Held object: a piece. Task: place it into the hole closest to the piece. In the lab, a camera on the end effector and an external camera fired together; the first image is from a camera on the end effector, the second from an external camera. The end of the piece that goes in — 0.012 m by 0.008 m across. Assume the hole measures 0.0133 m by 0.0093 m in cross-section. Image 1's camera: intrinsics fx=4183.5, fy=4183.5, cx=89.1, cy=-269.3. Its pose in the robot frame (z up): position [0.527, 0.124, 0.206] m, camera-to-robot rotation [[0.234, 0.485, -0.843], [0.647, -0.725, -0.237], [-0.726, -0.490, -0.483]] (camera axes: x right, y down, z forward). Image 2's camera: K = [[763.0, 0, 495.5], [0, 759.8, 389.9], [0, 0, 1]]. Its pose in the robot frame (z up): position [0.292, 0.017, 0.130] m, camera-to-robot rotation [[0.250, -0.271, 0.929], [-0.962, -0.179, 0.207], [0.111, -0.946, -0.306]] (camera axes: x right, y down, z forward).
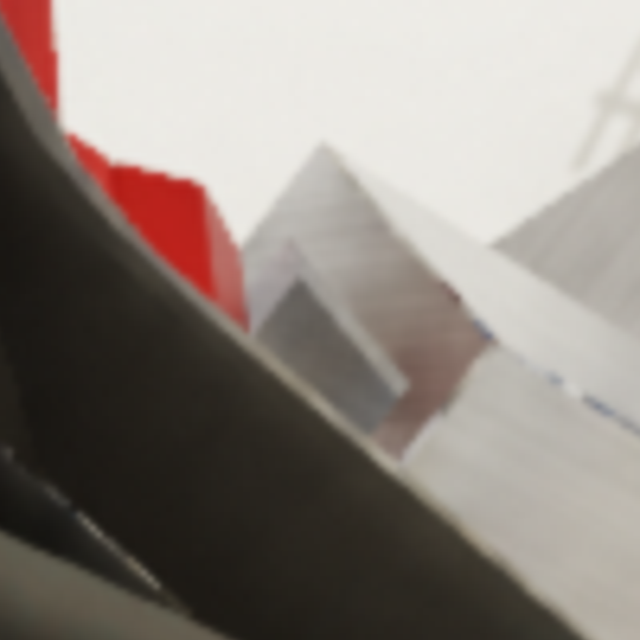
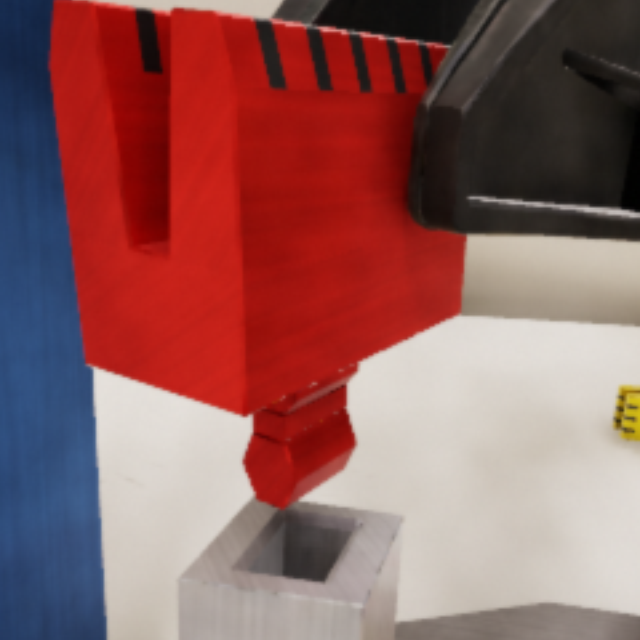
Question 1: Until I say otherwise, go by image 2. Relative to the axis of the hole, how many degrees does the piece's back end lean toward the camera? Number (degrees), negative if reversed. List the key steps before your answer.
If it were straight, the piece would be seen about 64° from end-on
It's seen about 60° from end-on
Its back end leans 64 - 60 = 4° toward the camera, so its leading end points away from the camera
Final answer: 4
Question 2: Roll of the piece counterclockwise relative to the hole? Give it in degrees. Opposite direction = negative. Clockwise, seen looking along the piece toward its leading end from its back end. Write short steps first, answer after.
Across its leading end, its midline runs from (284, 478) to (319, 491)
Matched to the hole, that would run from (280, 482) to (323, 487)
So it's rolled about 20° clockwise
Final answer: -20
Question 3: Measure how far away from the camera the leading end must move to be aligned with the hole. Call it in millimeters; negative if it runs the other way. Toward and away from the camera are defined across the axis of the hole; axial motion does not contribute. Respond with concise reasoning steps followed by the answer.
Image 2: leading end at (302, 484), hole at (302, 543)
Image 1: leading end at (223, 353), hole at (277, 398)
Let g be the gap along the axis, d the offset away from image 2's camera, and s the offset to the right in image 2
s ≈ -0.3 mm
In image 2 it looks 7.1 mm out along the axis: 0.87 g + 0.5 d = 7.1
In image 1 it looks 3.4 mm out along the axis: 0.81 g - 0.58 d - 0.04 s = 3.4
Solving: g = 6.4 mm, d = 3.1 mm
Final answer: -3.1
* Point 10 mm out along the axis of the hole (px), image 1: (134, 314)
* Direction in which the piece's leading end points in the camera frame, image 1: [0.75, 0.52, 0.41]
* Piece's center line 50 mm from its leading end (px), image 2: (300, 44)
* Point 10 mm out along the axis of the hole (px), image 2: (305, 468)
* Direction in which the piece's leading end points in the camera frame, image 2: [-0.09, 0.92, 0.39]
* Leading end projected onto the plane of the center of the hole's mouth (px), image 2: (300, 530)
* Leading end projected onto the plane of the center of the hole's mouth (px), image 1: (314, 407)
